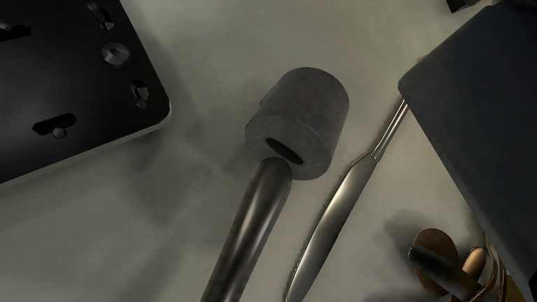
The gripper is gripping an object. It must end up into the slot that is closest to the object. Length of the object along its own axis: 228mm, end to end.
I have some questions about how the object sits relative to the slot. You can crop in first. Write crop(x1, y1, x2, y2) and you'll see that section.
crop(150, 82, 370, 302)
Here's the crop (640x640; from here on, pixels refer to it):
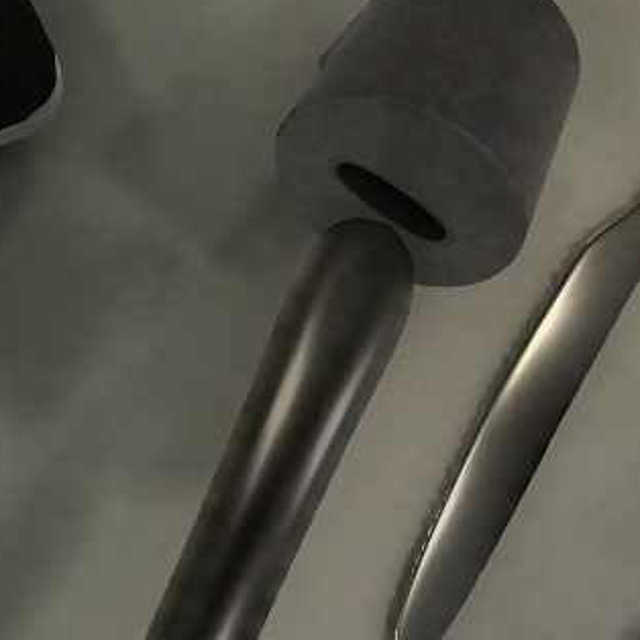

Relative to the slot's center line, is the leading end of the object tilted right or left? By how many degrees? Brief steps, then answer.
Leading end at (381, 229)
30 mm back along its center line: (302, 414)
If it were straight, that would be at (289, 407)
The difference has a component of 15.5 px right
At about 8.28 px/mm, that's 15.5 / 8.28 = 1.9 mm
Its tail end leans asin(1.9 / 30) = 4° that way, so its leading end points left
Answer: Left, 4 degrees

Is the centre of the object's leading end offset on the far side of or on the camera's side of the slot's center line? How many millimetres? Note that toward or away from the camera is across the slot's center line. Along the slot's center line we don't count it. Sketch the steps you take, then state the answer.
Leading end at (381, 229), slot at (391, 202)
Gap along the axis ≈ 3.1 mm
Pushed straight in, it lands at (389, 214)
Its miss has a component of 10.8 px away from the camera
Scale that way ≈ 4.08 px/mm
Offset = 10.8 / 4.08 = 2.6 mm
Answer: Far side, 2.6 mm
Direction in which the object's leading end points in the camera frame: [0.35, -0.73, 0.59]
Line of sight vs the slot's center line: 52 degrees
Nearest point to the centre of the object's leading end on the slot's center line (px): (383, 217)
